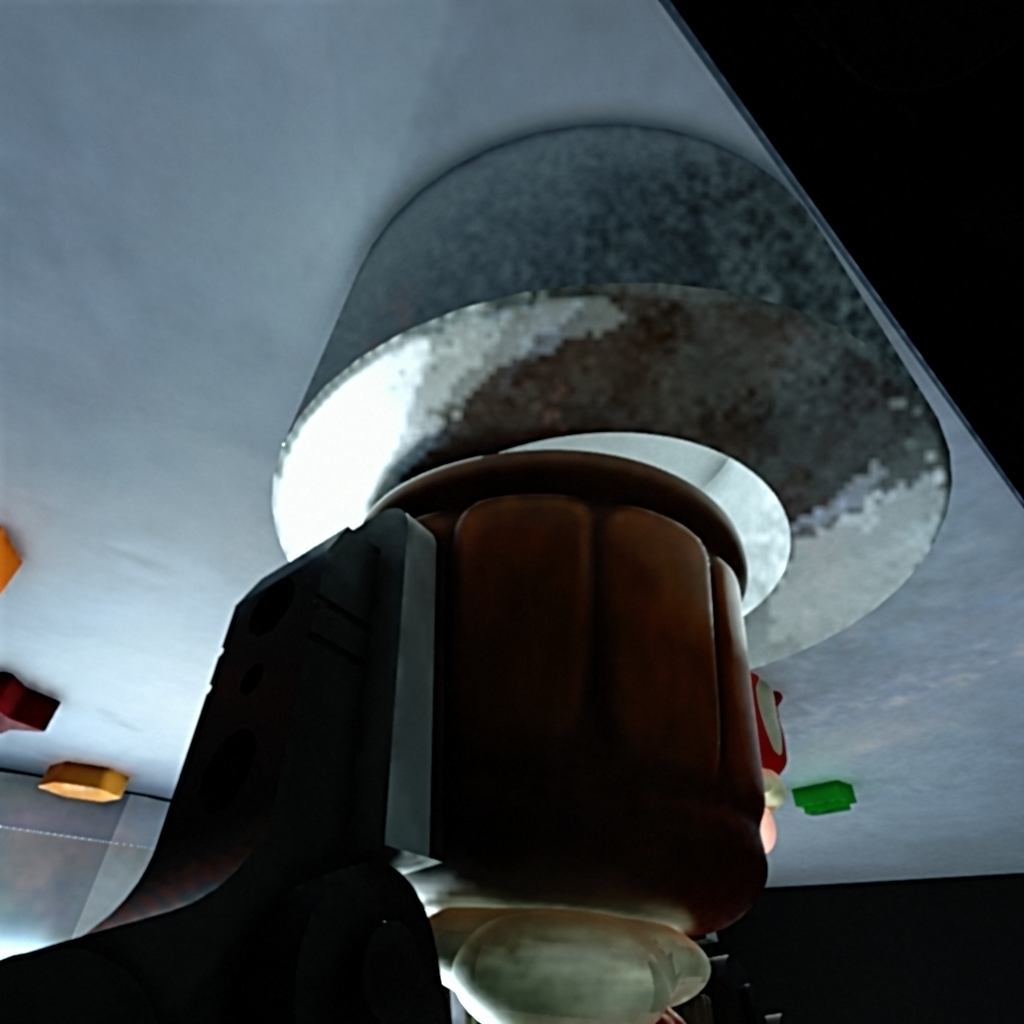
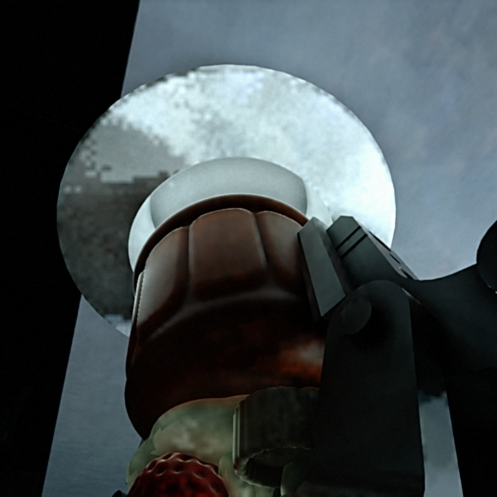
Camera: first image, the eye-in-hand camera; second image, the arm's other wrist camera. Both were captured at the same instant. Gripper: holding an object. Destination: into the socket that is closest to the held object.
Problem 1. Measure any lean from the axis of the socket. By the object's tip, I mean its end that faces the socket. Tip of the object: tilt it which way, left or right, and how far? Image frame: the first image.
2° to the left

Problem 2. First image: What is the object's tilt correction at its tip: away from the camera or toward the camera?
The tip needs 2° away from the camera.

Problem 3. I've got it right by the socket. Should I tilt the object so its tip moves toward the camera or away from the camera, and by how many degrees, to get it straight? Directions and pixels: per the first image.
Tip away from the camera, 2°

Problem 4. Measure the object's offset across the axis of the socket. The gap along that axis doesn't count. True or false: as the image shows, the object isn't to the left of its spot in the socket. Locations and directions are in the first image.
False

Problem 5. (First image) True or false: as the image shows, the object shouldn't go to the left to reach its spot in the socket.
True

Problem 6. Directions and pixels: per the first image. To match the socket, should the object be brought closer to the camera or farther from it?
Farther

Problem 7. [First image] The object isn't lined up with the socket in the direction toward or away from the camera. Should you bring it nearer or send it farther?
Farther

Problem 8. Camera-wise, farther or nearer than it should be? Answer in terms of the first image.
Nearer
